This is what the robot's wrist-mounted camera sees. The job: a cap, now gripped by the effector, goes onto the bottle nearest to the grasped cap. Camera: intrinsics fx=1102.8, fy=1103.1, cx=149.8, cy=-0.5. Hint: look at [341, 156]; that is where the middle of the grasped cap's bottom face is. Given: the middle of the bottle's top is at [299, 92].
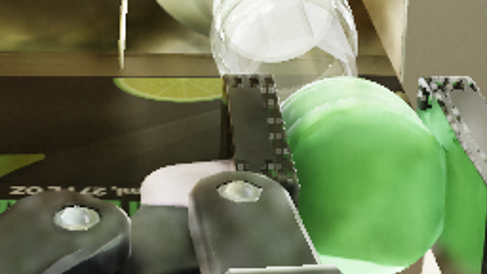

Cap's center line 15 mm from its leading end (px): [359, 190]
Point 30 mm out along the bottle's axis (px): [332, 204]
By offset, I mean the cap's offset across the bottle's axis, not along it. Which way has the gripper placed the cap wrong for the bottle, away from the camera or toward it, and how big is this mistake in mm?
Away from the camera, 7 mm.
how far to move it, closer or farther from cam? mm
closer, 7 mm
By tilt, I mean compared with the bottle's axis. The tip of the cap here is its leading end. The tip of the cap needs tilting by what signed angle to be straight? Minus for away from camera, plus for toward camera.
+15.1°
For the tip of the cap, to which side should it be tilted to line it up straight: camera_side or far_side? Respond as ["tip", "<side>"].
["tip", "camera_side"]
